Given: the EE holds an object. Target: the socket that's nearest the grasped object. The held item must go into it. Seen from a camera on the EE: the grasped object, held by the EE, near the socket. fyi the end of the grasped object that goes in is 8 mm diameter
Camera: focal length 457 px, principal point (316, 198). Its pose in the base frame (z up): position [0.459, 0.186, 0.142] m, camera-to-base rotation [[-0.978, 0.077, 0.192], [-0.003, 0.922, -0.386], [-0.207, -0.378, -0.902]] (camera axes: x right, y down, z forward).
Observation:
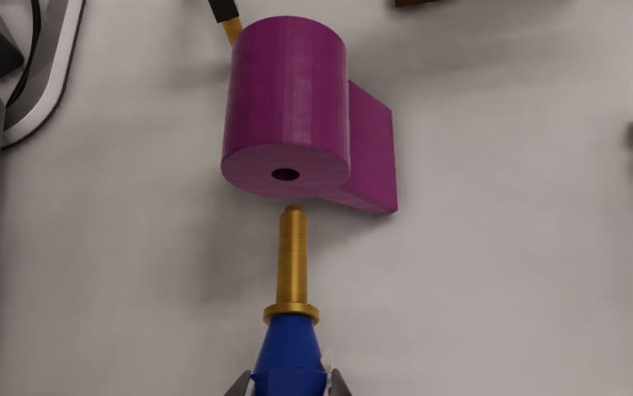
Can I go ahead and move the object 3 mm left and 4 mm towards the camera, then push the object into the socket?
No. That move goes the wrong way. Tilt the object's rear end 10.8° away from the camera, pivoting on its leading end. Shift the object 3 mm left and 4 mm away from the camera. Then push it straight in.

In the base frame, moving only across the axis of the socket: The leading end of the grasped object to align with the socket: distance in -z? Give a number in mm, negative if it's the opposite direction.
3

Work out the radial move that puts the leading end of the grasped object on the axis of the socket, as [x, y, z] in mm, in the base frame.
[3.7, 0.0, -3.0]

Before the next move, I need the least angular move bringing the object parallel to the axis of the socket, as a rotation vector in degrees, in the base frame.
[-10, 0, -3]
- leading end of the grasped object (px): (293, 208)
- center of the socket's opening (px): (285, 174)
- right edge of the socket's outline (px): (299, 175)
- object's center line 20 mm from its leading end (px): (292, 272)
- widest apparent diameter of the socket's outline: 28 px
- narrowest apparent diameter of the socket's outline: 12 px
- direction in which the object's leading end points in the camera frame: [-0.01, -0.83, 0.55]
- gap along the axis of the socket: 13 mm
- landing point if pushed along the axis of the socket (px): (294, 169)
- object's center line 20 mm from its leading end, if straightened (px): (291, 277)
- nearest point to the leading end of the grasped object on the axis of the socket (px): (284, 213)
